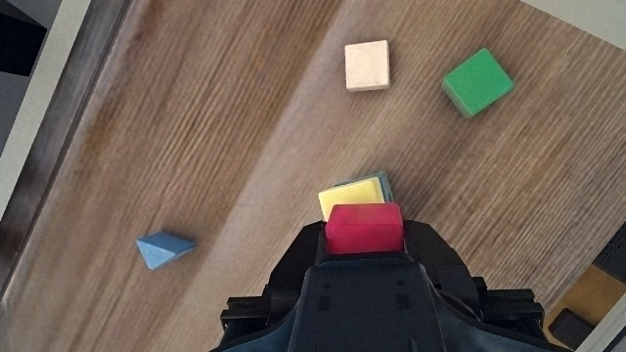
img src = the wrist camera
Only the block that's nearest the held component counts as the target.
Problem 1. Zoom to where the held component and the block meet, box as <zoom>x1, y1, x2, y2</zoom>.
<zoom>230, 102, 480, 352</zoom>
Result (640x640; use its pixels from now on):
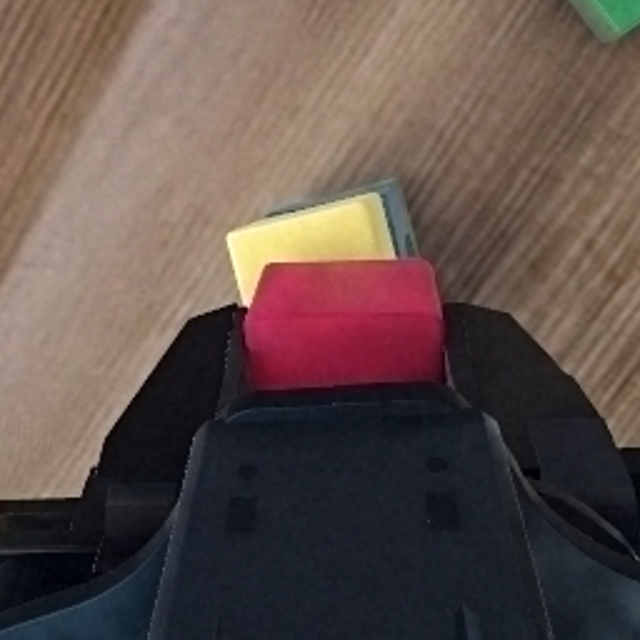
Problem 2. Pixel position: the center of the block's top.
[329, 362]
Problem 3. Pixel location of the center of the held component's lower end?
[351, 334]
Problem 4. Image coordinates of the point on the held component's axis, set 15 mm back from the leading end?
[350, 369]
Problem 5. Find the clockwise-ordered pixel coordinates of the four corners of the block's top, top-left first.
[224, 233], [361, 199], [438, 497], [298, 518]
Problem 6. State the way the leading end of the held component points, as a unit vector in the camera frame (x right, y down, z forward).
[0.15, -0.24, 0.96]
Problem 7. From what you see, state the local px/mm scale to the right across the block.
5.1
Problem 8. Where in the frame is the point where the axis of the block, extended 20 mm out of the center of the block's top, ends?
[312, 389]
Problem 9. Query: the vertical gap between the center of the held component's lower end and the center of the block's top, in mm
10.8 mm
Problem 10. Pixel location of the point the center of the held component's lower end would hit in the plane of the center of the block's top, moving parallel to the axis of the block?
[358, 323]
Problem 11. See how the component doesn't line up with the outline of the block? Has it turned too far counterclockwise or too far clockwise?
clockwise
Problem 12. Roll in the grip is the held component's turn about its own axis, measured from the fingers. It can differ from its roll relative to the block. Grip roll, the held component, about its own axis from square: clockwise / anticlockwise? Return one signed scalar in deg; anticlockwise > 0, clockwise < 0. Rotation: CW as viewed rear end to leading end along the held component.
-2
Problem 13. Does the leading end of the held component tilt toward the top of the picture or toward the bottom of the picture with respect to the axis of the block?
up
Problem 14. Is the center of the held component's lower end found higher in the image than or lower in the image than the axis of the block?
higher
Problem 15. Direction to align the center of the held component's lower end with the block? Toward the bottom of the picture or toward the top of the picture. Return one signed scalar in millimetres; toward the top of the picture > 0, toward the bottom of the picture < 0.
-8.2
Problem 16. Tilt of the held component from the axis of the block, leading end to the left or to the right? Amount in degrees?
left, 7 deg
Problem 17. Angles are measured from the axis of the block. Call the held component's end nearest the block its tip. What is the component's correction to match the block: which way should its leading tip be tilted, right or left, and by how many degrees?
Right, 7 degrees
